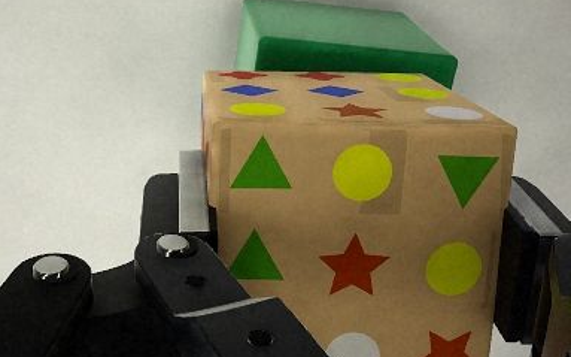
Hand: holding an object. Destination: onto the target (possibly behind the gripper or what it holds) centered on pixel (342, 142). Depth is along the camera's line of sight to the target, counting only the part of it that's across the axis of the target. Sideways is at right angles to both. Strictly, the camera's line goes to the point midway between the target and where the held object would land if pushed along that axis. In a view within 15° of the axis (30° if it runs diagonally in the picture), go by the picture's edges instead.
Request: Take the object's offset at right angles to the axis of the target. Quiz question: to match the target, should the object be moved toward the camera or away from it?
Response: Toward it

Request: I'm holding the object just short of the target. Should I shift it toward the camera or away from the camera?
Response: I should shift it toward the camera.

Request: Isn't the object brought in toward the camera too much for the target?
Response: No

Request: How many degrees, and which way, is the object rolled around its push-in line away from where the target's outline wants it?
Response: 5° counterclockwise.

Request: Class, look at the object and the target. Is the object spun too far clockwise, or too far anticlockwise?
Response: anticlockwise

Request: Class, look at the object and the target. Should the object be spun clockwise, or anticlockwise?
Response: clockwise

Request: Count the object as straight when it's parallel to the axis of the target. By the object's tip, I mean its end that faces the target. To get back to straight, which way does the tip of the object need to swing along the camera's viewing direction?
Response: Toward the camera

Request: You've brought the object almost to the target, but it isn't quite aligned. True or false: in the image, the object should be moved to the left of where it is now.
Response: False

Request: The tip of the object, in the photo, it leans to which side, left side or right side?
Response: left

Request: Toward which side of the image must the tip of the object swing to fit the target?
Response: Right
